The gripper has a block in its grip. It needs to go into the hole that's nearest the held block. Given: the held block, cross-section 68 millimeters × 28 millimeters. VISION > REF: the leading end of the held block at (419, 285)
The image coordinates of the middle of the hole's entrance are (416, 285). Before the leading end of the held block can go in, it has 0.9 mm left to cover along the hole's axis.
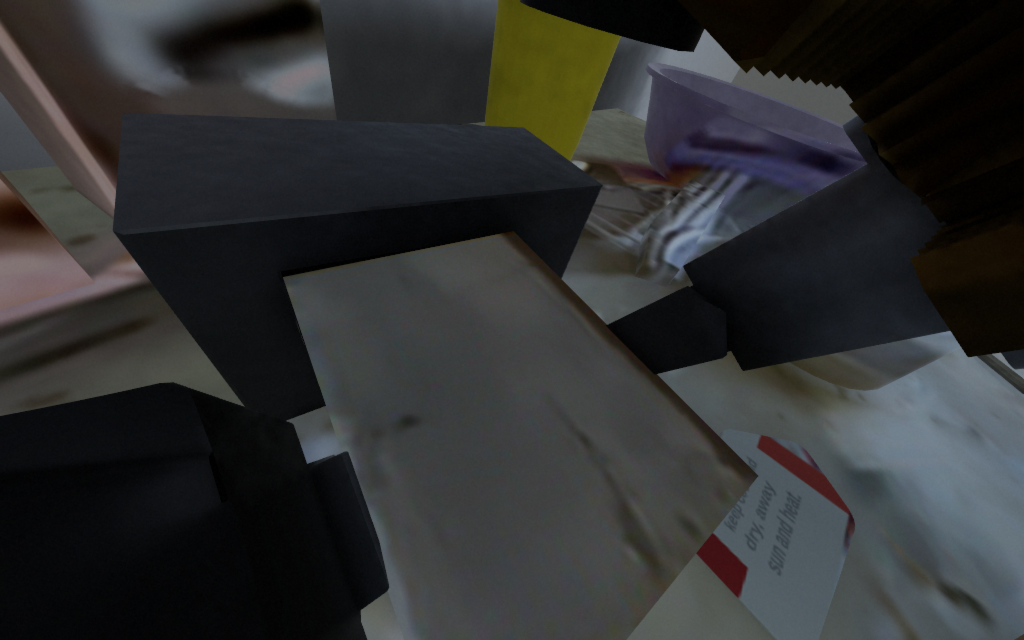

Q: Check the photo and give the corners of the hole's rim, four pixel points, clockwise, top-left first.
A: (277, 271), (512, 232), (496, 292), (304, 346)

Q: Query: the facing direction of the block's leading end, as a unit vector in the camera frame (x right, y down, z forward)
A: [-0.55, -0.68, 0.48]

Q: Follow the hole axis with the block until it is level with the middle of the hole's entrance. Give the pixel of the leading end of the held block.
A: (418, 283)

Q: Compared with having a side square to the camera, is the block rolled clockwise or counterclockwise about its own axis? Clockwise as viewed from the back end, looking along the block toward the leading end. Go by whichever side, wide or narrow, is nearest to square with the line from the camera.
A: clockwise

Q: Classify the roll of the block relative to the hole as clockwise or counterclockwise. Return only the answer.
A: counterclockwise

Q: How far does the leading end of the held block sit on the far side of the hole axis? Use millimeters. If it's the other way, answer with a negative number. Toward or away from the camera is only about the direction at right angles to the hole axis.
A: -0.1

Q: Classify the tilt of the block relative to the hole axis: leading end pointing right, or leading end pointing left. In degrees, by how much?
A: 1° left
